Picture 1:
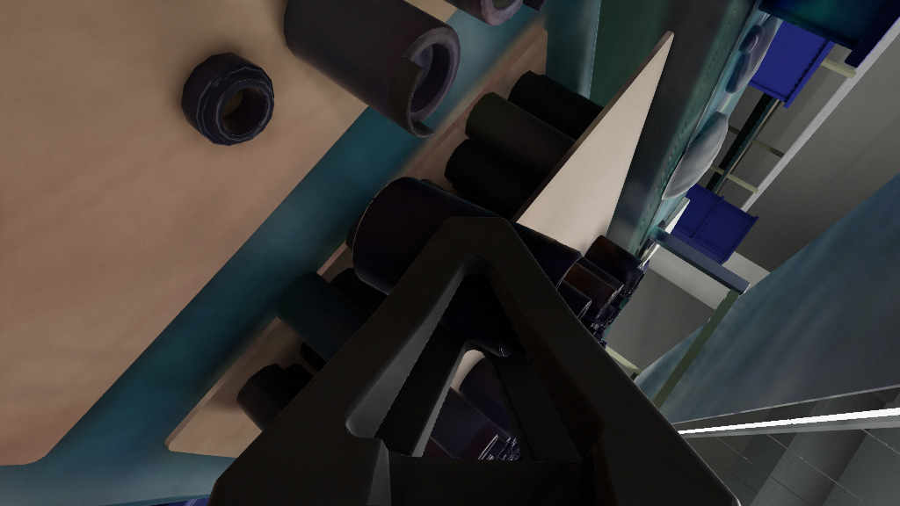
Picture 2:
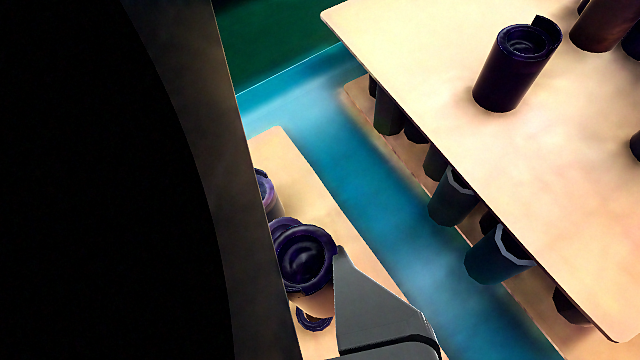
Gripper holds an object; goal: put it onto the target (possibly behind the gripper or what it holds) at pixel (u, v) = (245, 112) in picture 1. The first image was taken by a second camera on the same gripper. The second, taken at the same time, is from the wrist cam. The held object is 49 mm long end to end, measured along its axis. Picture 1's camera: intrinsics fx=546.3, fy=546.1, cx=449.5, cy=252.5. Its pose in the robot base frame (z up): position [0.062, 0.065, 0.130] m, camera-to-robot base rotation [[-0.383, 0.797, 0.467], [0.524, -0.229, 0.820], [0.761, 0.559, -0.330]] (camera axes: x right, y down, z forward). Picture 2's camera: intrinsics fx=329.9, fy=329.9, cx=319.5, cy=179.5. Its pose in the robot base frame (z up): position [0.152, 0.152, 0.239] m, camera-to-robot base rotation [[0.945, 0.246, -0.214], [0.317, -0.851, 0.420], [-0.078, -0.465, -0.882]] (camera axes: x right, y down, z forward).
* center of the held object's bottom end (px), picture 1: [388, 229]
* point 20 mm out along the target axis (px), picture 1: [293, 147]
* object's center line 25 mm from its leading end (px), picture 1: [468, 268]
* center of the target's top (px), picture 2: [314, 309]
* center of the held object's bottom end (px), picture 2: [323, 286]
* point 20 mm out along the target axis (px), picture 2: [310, 305]
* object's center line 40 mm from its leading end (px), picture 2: [302, 260]
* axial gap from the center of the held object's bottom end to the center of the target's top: 51.5 mm
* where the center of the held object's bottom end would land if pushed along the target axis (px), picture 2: [329, 300]
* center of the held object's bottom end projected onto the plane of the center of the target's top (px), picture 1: [263, 135]
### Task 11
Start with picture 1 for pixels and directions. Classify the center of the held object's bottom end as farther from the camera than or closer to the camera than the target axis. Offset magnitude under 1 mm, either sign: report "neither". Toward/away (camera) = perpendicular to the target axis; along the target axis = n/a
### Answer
farther
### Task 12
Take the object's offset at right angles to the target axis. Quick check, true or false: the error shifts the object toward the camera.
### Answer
False
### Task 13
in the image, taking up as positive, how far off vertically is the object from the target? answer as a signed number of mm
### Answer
-2.2 mm
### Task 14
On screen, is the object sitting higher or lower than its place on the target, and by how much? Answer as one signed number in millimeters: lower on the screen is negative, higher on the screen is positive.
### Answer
-2.2 mm
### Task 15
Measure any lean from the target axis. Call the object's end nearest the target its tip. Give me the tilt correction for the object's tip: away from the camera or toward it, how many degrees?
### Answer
Toward the camera, 3°
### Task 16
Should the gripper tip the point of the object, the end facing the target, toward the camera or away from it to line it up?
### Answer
Toward the camera
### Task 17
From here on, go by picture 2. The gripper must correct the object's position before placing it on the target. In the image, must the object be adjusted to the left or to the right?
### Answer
To the left
